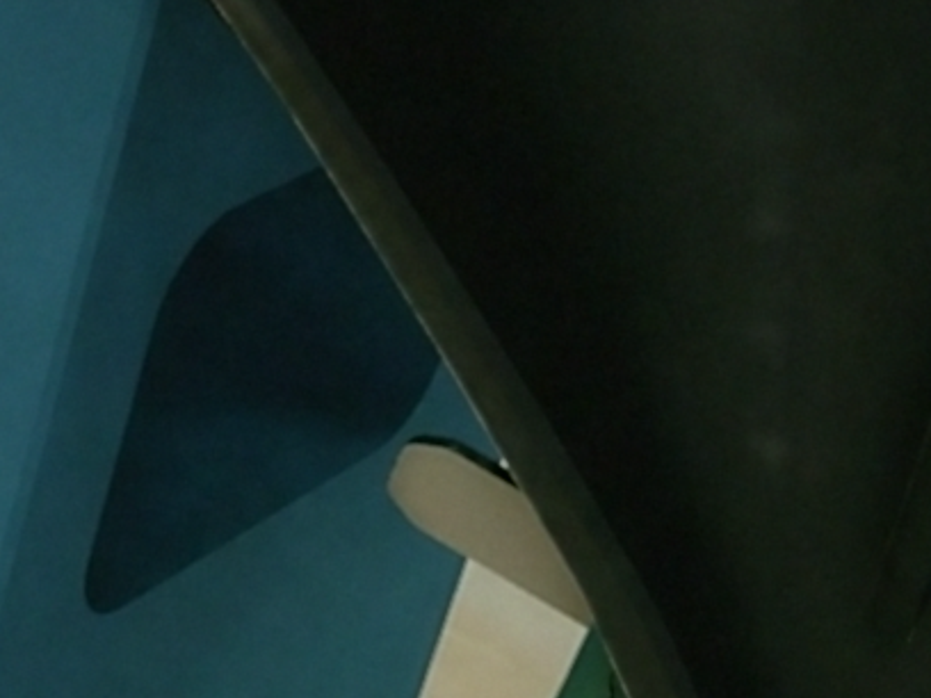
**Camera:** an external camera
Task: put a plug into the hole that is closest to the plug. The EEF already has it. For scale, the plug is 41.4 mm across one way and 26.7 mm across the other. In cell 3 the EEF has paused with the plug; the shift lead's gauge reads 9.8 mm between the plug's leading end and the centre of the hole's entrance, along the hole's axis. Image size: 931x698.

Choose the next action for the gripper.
Tilt the plug's rear end 8 degrees to the near side, pivoting on its leading end. Twist it 6 degrees clockwise, as seen from its rear end. Then guide it straight in.
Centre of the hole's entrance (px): [313, 339]
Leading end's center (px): [446, 413]
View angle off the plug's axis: 79 degrees
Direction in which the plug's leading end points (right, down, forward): [-0.81, -0.50, 0.30]
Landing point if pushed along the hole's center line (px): [312, 340]
